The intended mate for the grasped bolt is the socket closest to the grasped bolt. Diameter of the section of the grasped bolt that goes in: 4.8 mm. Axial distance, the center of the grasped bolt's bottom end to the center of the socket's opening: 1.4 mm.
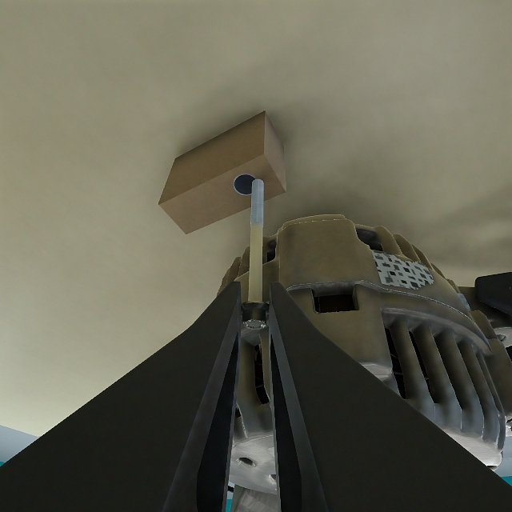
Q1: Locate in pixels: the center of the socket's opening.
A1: (245, 184)
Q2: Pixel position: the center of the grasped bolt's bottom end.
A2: (257, 182)
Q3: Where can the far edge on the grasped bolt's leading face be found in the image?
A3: (257, 186)
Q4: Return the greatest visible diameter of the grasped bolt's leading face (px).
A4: 12
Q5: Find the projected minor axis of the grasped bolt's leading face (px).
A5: 9
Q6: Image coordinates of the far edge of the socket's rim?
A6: (245, 194)
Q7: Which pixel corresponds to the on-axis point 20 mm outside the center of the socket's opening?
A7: (243, 214)
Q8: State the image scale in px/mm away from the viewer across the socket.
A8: 2.0
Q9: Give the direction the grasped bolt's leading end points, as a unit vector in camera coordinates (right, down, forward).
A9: [0.02, -0.79, 0.61]
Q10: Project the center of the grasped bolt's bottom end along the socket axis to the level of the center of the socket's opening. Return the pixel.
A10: (257, 180)
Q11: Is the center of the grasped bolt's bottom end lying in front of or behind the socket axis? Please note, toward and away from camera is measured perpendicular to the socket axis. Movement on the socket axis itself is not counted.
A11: in front
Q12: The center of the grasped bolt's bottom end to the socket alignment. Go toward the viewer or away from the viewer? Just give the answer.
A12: away
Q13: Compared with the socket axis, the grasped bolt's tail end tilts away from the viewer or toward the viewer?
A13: away
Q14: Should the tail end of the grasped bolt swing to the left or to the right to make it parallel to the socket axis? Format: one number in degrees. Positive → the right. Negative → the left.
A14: -1
